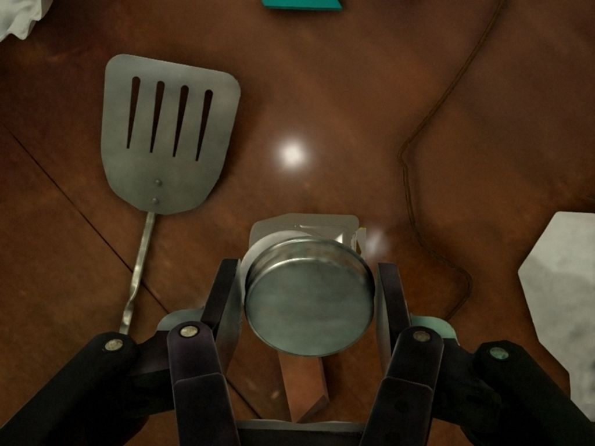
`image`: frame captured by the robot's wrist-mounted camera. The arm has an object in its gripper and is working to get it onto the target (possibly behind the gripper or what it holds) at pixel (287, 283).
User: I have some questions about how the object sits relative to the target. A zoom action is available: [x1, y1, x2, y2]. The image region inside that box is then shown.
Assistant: [180, 150, 460, 430]
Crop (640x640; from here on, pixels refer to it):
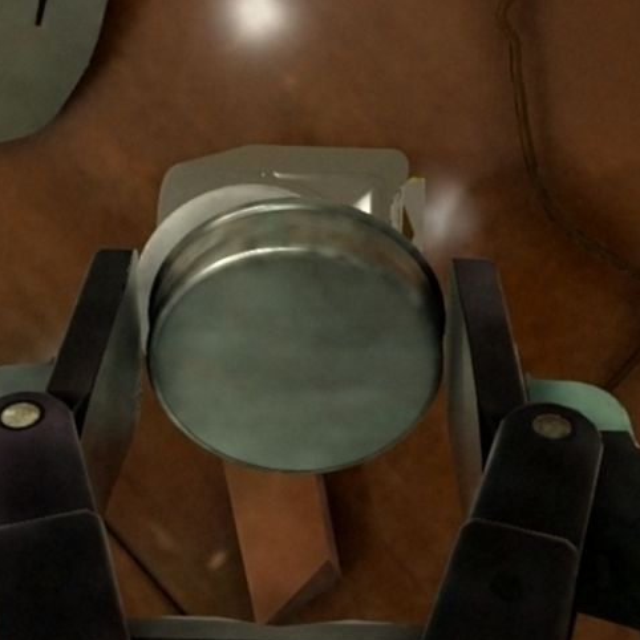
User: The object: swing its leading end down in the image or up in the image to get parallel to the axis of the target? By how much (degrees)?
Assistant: 27° down
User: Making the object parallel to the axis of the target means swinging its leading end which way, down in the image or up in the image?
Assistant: Down
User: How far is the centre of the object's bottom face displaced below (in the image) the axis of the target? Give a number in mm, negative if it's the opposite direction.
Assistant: -0.8
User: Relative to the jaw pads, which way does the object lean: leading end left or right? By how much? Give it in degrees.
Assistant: 0°
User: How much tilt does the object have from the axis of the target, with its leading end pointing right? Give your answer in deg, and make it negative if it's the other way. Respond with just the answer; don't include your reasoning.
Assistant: -6
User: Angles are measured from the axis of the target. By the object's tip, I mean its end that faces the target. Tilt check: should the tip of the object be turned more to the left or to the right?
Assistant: right
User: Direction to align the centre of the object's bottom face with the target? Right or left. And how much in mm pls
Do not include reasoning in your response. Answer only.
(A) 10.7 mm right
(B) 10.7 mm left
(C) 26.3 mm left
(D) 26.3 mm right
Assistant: B
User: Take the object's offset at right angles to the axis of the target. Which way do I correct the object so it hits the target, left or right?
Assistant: left
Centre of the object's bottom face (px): [296, 319]
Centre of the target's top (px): [245, 305]
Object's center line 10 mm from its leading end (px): [294, 363]
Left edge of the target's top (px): [129, 301]
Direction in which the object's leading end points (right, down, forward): [0.04, -0.52, 0.85]
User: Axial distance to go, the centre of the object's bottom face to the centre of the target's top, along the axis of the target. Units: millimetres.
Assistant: Hard to tell from nearly end-on: about 0 to 21 mm. A side view would settle it.
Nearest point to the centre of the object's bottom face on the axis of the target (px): [226, 322]
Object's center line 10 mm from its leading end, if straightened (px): [285, 332]
